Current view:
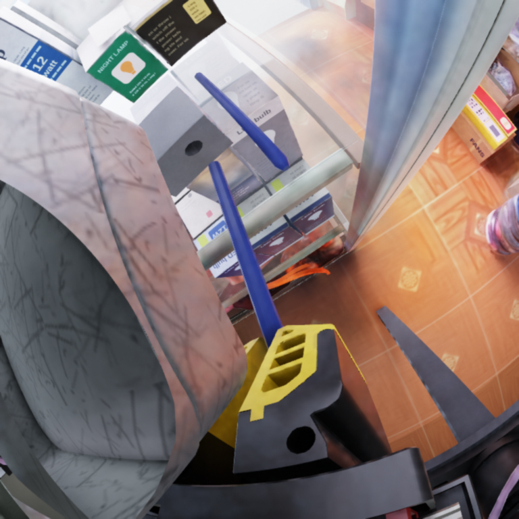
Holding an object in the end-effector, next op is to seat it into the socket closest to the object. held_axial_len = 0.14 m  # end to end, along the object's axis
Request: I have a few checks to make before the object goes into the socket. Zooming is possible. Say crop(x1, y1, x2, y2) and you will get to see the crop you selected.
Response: crop(160, 120, 260, 220)
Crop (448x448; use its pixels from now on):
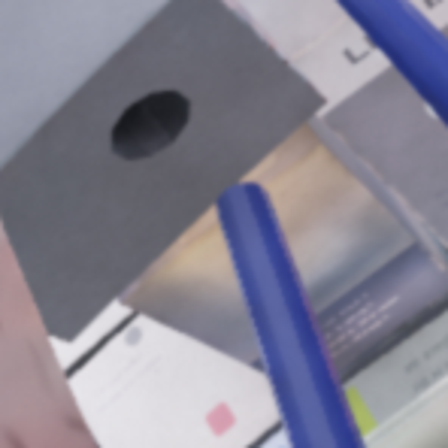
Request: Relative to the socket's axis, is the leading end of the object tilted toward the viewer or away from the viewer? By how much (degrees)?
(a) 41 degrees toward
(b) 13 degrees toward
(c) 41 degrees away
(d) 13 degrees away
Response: d
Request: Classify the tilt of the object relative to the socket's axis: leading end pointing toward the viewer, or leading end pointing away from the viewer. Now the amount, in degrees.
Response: Away, 13 degrees
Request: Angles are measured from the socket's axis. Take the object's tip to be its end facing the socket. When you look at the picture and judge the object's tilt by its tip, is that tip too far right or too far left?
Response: The tip is too far right.
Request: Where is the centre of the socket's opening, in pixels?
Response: (150, 125)
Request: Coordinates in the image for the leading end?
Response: (242, 202)
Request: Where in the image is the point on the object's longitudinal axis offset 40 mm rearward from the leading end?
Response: (315, 414)
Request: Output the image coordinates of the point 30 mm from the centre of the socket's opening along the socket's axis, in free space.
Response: (247, 254)
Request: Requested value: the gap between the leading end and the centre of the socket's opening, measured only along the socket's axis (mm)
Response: 22 mm
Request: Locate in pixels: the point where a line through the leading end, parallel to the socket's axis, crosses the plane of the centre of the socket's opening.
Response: (172, 112)
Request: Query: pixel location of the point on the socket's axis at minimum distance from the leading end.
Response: (218, 216)
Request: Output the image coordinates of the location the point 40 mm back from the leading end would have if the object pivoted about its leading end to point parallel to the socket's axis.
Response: (395, 403)
